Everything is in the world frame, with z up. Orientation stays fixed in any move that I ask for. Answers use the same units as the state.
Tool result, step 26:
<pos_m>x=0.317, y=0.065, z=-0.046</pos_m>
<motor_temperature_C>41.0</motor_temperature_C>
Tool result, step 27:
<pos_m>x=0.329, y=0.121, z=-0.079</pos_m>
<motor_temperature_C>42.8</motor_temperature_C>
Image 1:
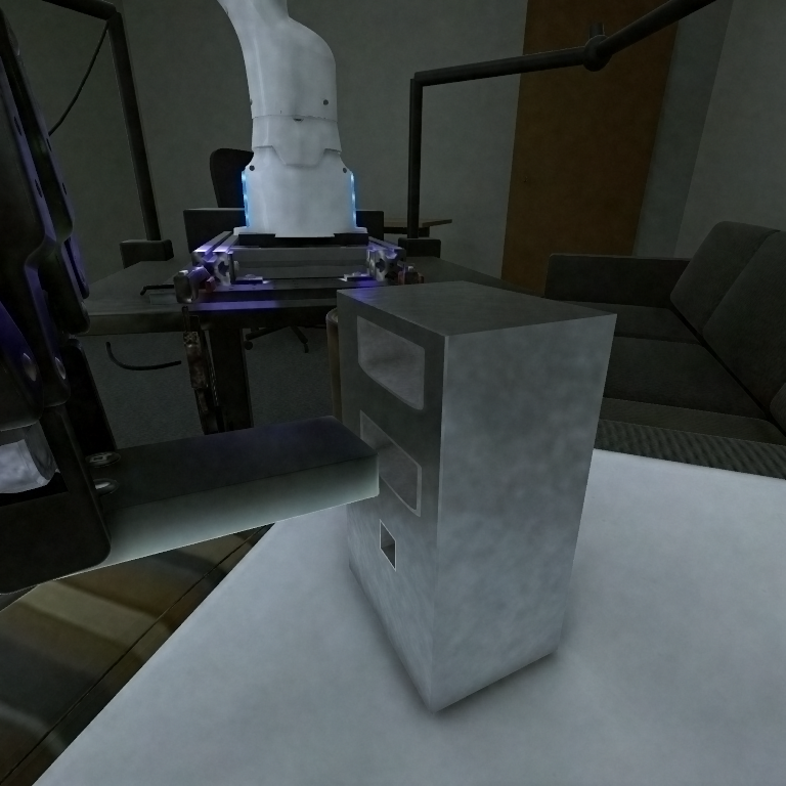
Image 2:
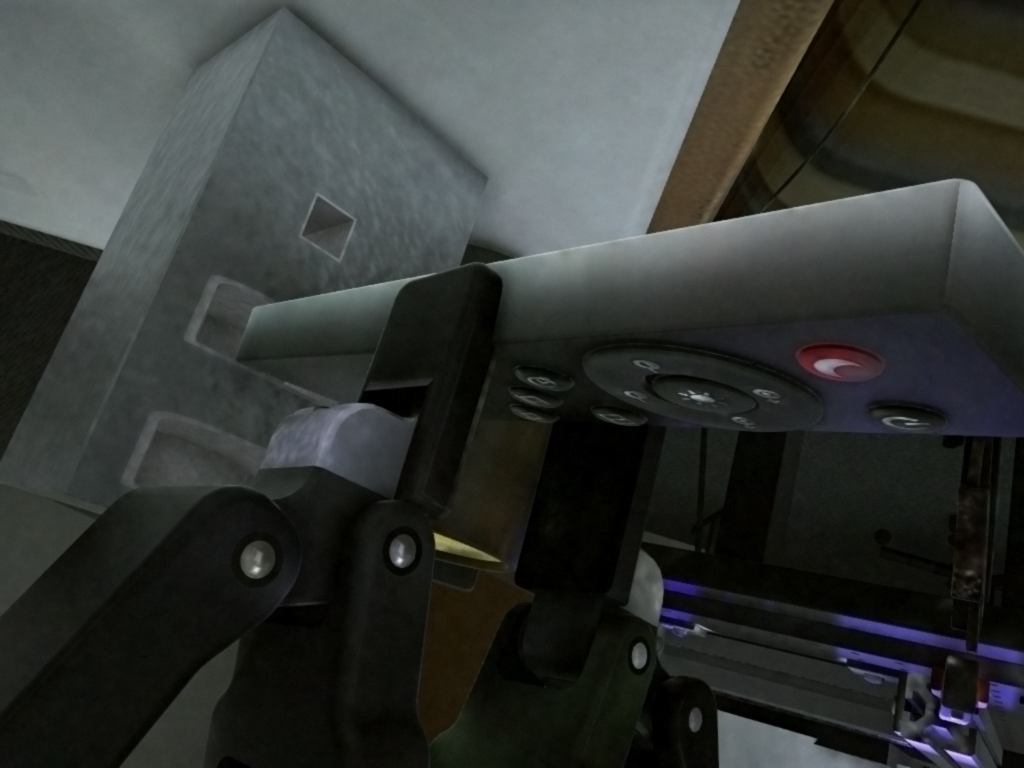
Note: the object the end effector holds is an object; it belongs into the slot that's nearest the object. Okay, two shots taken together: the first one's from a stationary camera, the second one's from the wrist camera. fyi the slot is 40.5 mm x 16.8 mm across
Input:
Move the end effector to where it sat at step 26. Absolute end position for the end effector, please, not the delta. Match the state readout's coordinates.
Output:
x=0.317, y=0.065, z=-0.046
